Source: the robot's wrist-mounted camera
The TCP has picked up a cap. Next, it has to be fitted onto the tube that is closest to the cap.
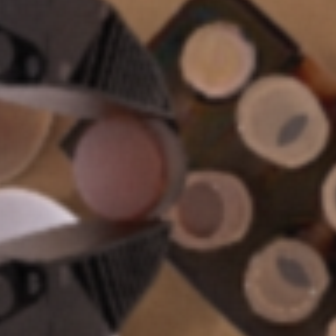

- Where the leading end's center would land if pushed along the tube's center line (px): (175, 172)
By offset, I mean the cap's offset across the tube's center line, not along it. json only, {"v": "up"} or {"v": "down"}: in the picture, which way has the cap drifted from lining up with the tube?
{"v": "up"}
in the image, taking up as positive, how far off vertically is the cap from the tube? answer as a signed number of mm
+13 mm
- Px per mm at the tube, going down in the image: 2.9
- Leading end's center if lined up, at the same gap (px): (162, 213)
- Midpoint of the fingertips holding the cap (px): (133, 169)
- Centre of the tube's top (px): (195, 210)
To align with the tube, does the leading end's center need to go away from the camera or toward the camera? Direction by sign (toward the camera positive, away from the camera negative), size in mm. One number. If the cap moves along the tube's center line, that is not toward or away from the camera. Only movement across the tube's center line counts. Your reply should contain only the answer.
+7
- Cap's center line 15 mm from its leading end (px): (117, 169)
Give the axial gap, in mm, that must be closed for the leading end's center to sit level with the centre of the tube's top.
Hard to tell when looking along the axis: about 21 to 45 mm. A side view would help.
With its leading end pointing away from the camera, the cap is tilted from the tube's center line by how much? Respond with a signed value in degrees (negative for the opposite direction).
-5
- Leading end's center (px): (139, 167)
